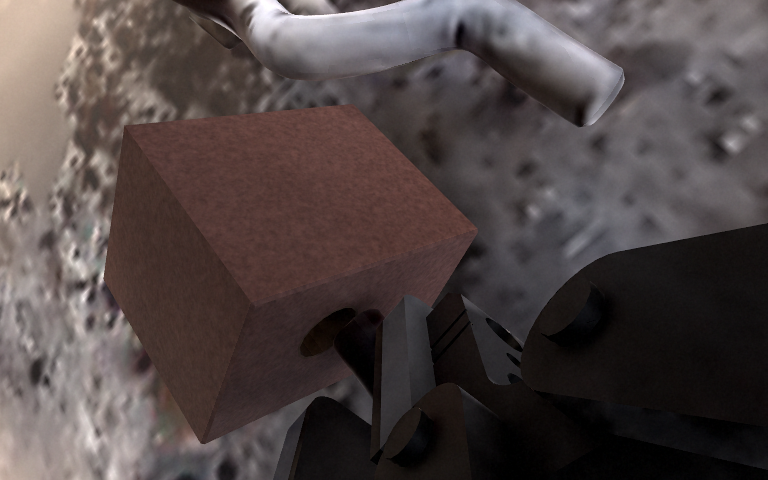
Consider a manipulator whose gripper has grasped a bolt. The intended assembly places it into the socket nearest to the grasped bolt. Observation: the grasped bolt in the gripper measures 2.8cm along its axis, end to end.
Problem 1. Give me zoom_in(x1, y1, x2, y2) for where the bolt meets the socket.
zoom_in(250, 250, 410, 410)
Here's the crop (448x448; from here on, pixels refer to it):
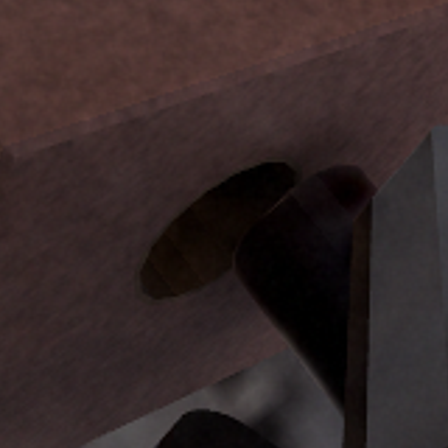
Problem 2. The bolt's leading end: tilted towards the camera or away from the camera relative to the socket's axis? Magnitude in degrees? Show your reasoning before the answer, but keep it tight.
Leading end at (296, 217)
10 mm back along its center line: (393, 343)
If it were straight, that would be at (395, 341)
The difference has a component of 0.7 px away from the camera
At about 4.77 px/mm, that's 0.7 / 4.77 = 0.1 mm
Its rear end leans asin(0.1 / 10) = 1° that way, so its leading end points towards the camera
=> 1 degree towards
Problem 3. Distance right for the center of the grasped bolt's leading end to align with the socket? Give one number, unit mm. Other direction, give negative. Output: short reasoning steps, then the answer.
Leading end at (296, 217), socket at (219, 231)
Gap along the axis ≈ 0.6 mm
Pushed straight in, it lands at (291, 210)
Its miss has a component of 69.4 px right
Scale that way ≈ 16.7 px/mm
Offset = 69.4 / 16.7 = 4.2 mm
=> -4.2
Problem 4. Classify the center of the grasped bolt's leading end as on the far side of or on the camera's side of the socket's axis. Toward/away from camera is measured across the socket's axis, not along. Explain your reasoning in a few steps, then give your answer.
Leading end at (296, 217), socket at (219, 231)
Gap along the axis ≈ 0.6 mm
Pushed straight in, it lands at (291, 210)
Its miss has a component of 28.7 px away from the camera
Scale that way ≈ 6.16 px/mm
Offset = 28.7 / 6.16 = 4.7 mm
=> Far side
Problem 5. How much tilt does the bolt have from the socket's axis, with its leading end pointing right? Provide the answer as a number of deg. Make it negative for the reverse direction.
1
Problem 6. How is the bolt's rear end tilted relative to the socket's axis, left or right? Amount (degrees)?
1 degree left
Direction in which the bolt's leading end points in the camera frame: [-0.59, -0.69, 0.42]
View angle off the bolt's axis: 70 degrees
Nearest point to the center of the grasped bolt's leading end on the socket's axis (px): (224, 238)
